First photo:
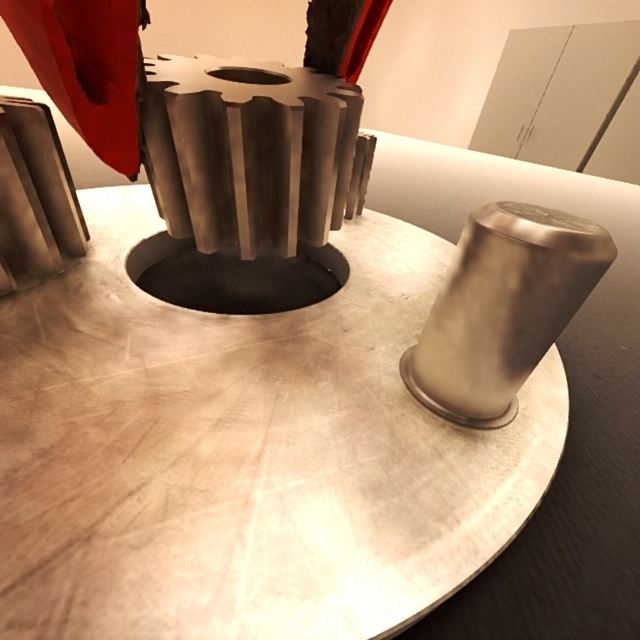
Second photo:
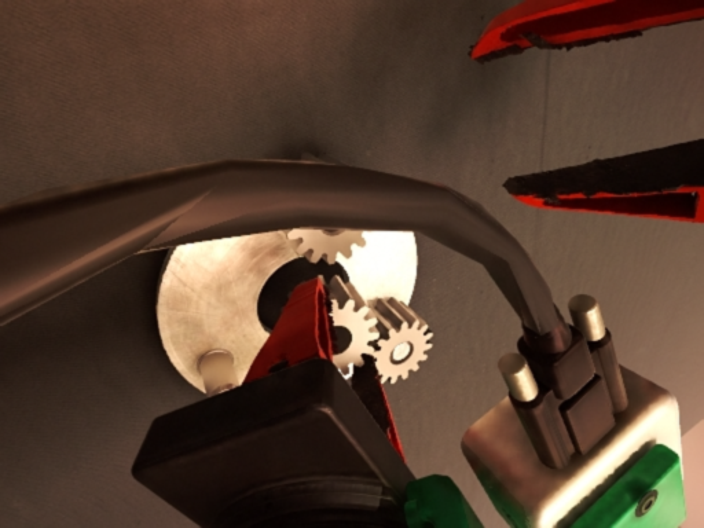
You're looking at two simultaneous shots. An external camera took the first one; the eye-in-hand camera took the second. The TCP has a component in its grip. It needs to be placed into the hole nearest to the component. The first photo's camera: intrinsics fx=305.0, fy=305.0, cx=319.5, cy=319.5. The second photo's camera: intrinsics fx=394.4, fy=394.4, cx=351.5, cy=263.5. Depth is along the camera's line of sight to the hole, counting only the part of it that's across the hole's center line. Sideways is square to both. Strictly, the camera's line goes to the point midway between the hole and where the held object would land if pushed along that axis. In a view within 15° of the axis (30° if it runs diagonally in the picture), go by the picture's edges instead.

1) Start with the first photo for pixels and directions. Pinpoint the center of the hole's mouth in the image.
x=246, y=255

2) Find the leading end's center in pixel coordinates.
x=256, y=209

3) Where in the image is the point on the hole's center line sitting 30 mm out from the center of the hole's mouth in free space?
x=244, y=105

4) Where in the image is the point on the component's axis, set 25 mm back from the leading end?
x=249, y=79

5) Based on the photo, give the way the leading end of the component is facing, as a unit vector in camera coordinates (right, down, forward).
[-0.10, 0.69, 0.72]

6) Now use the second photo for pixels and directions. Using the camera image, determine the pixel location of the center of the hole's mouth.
x=306, y=300

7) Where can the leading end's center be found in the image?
x=322, y=312

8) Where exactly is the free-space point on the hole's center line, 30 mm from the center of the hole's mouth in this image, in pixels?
x=330, y=333

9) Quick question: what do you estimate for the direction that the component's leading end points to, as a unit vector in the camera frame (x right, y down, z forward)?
[-0.29, -0.37, 0.88]

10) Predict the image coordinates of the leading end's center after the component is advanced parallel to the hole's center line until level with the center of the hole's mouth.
x=315, y=303

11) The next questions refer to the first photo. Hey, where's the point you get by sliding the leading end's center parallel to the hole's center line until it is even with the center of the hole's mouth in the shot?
x=255, y=246

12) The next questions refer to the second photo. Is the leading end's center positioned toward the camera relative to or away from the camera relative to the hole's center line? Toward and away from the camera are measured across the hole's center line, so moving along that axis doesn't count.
away

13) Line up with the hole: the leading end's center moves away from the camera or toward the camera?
toward

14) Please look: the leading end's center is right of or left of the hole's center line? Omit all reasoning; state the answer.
right

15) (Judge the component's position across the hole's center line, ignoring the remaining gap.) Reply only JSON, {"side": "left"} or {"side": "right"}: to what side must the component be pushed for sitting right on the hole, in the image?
{"side": "left"}

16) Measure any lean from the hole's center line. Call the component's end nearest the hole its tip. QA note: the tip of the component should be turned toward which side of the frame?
Left

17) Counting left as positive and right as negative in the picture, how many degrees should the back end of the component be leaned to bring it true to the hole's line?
-6°

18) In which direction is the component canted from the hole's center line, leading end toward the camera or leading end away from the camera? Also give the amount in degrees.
away, 9°

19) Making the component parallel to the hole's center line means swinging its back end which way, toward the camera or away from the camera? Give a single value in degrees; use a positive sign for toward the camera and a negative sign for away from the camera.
-9

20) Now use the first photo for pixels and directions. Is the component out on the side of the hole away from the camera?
Yes

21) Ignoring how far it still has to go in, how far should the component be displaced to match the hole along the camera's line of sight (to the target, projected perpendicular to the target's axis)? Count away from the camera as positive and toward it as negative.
-5.3 mm
